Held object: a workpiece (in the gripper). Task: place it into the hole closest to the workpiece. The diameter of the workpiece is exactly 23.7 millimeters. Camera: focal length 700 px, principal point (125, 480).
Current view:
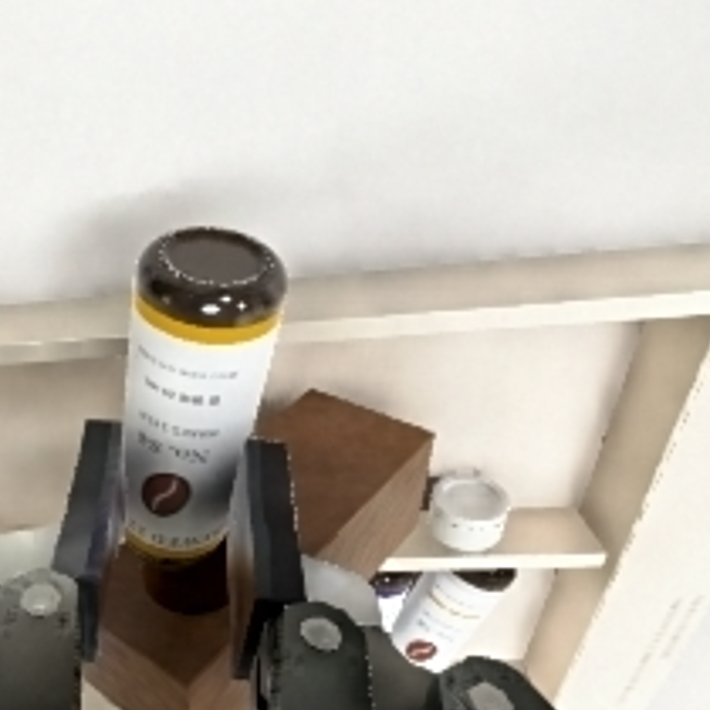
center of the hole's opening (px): (194, 571)
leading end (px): (168, 541)
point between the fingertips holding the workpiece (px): (182, 470)
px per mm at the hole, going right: 4.4
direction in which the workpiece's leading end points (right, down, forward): [-0.06, 0.68, 0.73]
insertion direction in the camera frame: [0.13, 0.75, 0.65]
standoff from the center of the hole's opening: 8.8 mm
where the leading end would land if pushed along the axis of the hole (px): (171, 568)
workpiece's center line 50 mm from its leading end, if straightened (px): (143, 343)

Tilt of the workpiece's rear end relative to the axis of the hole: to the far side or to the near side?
near side

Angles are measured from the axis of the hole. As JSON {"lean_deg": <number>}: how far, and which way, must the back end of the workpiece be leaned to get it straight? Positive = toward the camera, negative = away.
{"lean_deg": -6.6}

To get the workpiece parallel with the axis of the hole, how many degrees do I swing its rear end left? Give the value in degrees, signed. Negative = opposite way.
10.4

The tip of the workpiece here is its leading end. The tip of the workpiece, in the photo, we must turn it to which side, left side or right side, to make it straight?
right

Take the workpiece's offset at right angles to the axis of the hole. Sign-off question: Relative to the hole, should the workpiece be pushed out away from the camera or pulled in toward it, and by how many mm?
In toward the camera, 1.7 mm

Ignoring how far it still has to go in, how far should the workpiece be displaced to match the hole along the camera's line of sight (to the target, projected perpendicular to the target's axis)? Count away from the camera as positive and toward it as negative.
-1.7 mm

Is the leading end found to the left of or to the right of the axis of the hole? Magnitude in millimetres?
left, 5.1 mm

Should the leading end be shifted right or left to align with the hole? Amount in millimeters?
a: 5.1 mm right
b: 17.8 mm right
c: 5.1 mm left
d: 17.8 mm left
a
